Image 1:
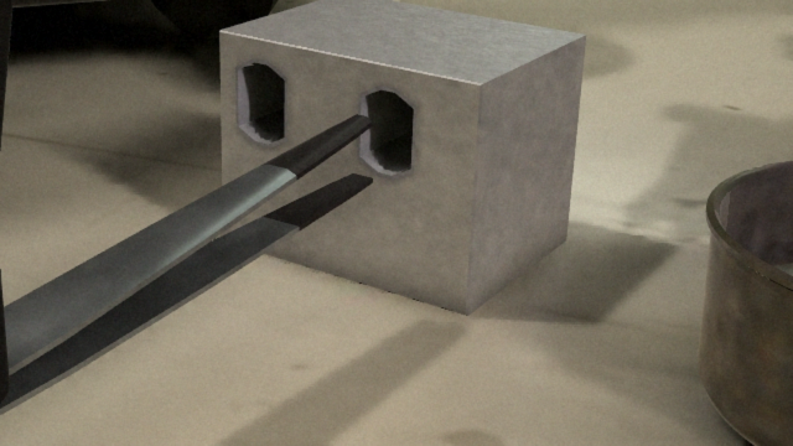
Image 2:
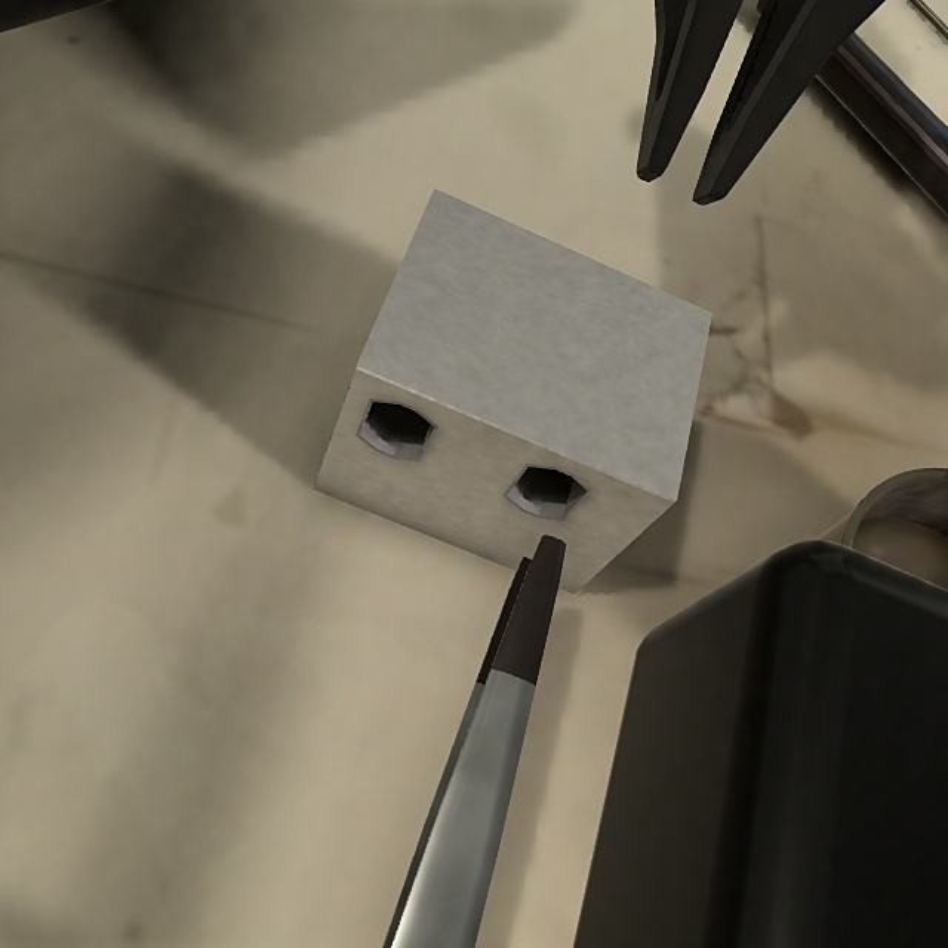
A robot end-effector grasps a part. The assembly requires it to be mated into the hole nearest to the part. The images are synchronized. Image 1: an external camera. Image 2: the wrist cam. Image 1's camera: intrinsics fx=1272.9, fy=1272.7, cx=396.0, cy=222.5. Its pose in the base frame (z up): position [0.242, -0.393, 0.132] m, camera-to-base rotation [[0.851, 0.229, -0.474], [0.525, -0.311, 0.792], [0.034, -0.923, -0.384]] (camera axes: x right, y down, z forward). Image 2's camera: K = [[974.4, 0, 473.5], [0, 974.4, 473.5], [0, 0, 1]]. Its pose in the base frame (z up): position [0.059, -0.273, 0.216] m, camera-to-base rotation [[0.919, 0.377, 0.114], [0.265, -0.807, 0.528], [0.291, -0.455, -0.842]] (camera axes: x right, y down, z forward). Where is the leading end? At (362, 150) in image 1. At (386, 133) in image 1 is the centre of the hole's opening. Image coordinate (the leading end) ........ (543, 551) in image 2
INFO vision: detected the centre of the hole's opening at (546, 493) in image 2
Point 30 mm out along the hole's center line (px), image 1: (309, 169)
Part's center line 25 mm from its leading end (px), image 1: (294, 190)
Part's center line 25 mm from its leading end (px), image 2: (511, 661)
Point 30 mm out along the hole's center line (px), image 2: (512, 614)
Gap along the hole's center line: 13.9 mm
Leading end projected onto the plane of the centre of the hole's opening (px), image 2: (558, 497)
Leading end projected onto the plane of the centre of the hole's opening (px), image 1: (396, 133)
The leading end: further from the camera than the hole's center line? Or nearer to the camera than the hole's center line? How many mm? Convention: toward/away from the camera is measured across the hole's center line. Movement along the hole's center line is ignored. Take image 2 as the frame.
0.2 mm further
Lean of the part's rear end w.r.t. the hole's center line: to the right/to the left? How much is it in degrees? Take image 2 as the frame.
1° left
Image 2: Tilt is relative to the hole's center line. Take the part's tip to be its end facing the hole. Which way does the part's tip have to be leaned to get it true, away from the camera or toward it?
Away
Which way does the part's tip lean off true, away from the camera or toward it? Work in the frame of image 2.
Toward
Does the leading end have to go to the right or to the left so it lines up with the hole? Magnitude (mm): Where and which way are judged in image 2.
2.7 mm left
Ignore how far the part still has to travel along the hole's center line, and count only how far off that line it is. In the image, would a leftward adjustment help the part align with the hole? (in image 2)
Yes
